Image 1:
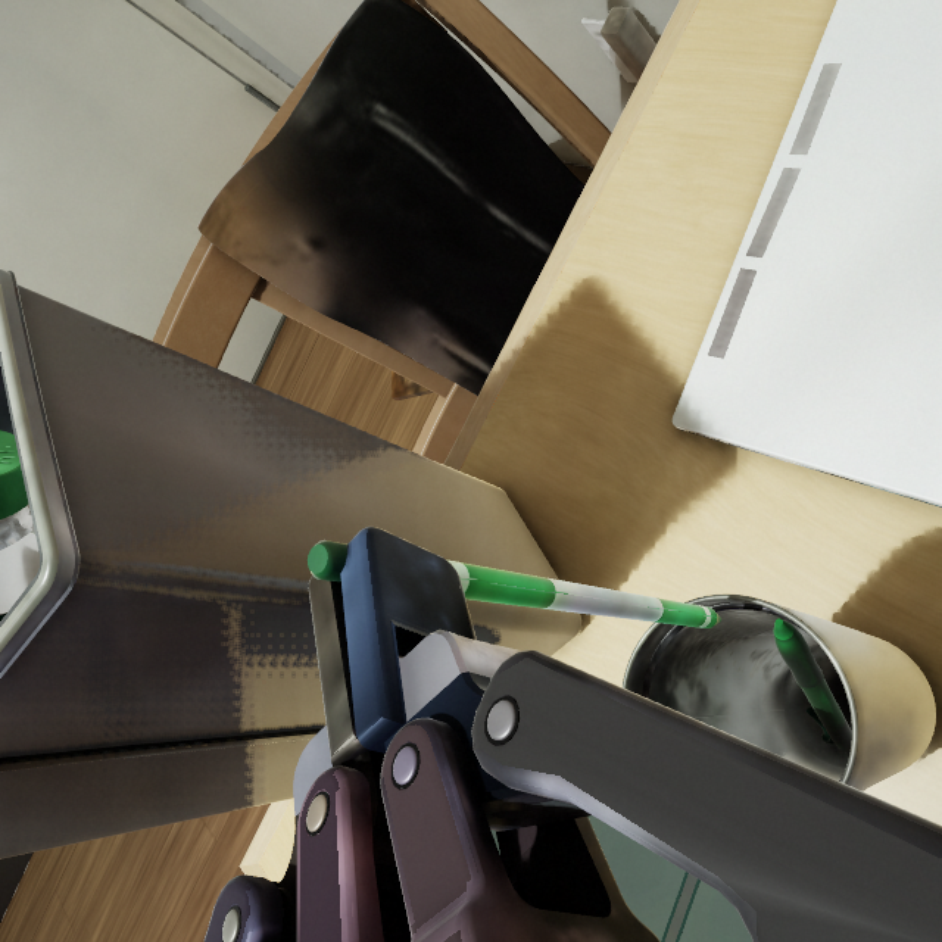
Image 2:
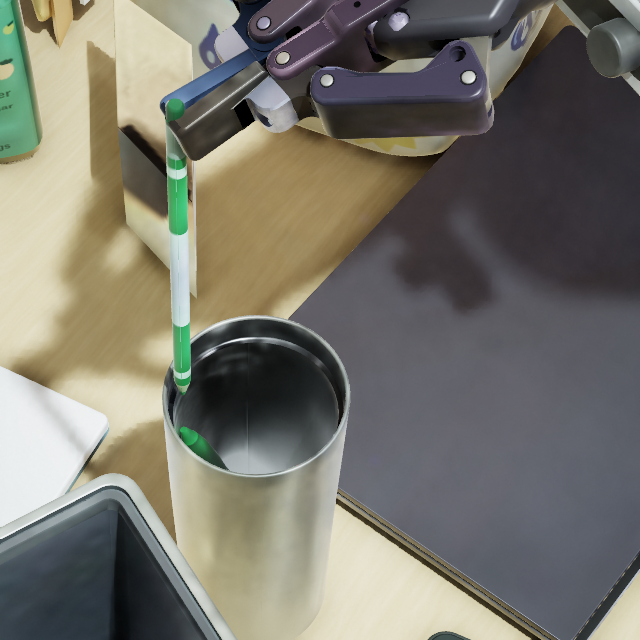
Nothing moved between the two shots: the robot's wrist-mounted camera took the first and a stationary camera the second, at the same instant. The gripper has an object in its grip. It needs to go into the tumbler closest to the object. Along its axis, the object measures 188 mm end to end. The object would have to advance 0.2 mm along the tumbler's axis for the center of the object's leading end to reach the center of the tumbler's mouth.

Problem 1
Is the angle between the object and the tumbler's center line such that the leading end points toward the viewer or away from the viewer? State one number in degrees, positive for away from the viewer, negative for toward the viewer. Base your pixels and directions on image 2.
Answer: 0

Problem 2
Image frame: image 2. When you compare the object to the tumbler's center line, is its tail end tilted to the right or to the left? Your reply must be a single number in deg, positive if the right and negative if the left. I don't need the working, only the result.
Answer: 1

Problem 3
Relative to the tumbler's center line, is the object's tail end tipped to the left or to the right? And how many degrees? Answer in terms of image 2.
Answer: 1 deg right
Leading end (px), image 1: (719, 619)
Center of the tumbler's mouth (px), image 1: (728, 712)
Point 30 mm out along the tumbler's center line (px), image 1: (694, 714)
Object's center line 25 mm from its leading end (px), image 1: (692, 615)
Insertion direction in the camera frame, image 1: [0.60, 0.21, 0.77]
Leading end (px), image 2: (182, 393)
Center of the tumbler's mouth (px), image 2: (256, 394)
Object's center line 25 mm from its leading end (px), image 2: (182, 361)
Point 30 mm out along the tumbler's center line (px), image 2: (256, 356)
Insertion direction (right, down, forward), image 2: [-0.03, 0.55, 0.83]
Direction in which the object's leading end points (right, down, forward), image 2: [-0.05, 0.56, 0.83]
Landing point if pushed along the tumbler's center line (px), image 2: (182, 394)
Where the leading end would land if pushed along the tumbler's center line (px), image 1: (719, 619)

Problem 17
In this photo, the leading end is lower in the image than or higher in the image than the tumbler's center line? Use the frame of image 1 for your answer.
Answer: Higher

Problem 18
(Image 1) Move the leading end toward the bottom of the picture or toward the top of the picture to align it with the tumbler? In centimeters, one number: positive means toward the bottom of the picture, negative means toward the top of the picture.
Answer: 3.1
